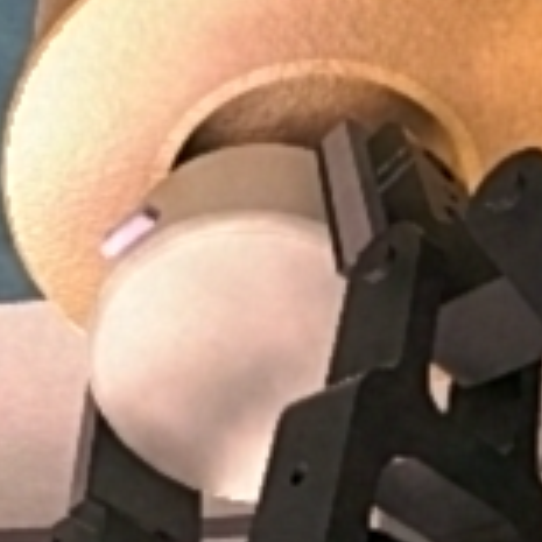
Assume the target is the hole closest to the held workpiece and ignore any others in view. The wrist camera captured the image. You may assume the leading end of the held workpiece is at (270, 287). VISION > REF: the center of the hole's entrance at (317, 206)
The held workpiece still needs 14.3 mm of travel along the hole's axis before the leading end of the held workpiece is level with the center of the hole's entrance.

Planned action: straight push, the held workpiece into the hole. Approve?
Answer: Not yet. Tilt the held workpiece's back end 5 degrees to the right and 12 degrees away from the viewer, pivoting on its leading end. Shift the held workpiece 9.5 mm to the right and 6.0 mm toward the viewer. Then guide it straight in.
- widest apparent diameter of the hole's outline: 304 px
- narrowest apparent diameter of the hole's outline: 240 px
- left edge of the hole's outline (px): (165, 217)
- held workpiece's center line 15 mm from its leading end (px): (262, 334)
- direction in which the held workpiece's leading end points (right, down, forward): [0.12, -0.56, 0.82]
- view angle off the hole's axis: 38 degrees
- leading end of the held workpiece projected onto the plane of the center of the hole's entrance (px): (267, 235)
